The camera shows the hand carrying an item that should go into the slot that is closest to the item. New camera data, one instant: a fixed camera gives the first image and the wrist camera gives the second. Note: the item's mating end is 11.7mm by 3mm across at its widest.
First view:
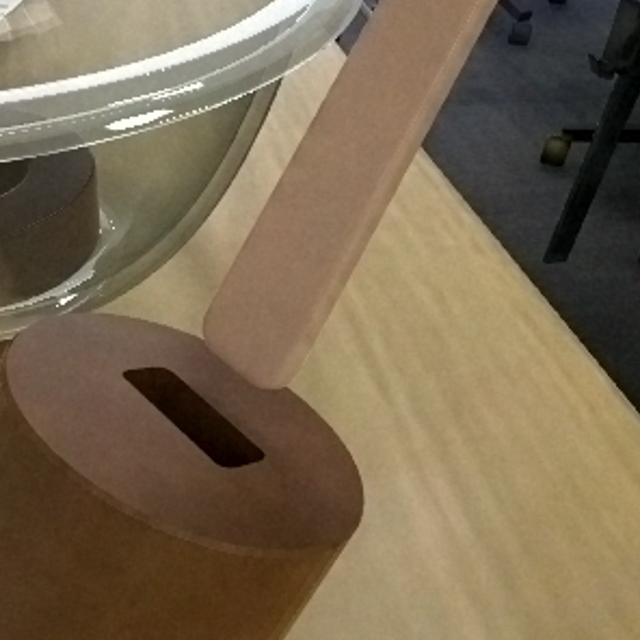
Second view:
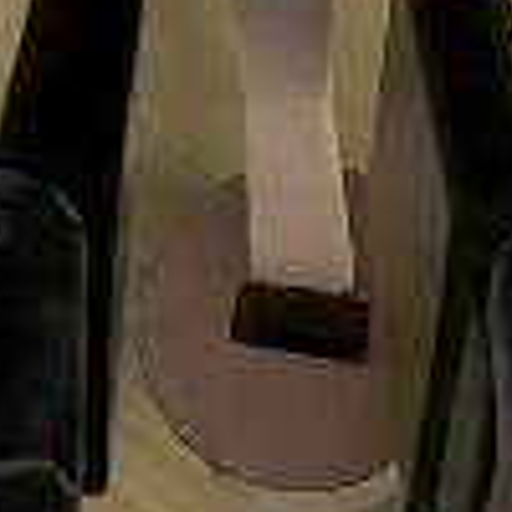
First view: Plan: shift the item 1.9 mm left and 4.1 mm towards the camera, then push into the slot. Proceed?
No. Swing the item's rear end 3° towards the camera, pivoting on its leading end. Then make that move, and slide it straight in.

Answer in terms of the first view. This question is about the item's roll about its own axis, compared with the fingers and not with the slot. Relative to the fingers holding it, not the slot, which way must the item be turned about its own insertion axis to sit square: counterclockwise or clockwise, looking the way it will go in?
Counterclockwise
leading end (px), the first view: [236, 367]
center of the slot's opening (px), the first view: [192, 414]
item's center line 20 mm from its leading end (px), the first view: [335, 187]
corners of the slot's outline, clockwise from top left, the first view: [116, 371], [165, 365], [270, 458], [224, 471]
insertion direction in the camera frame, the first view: [-0.39, 0.80, 0.46]
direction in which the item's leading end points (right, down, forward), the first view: [-0.42, 0.81, 0.41]
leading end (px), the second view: [301, 275]
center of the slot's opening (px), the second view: [301, 322]
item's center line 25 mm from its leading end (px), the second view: [297, 215]
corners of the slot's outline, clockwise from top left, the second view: [238, 279], [374, 302], [364, 365], [227, 341]
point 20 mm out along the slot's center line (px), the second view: [295, 290]
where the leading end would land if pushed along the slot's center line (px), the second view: [303, 283]
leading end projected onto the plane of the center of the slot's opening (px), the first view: [217, 406]

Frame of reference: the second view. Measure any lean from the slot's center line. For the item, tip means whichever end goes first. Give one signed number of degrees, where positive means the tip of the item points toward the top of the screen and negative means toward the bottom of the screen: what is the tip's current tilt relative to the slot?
-3

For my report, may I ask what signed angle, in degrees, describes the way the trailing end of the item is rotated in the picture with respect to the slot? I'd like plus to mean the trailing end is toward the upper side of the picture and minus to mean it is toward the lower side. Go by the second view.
+3°
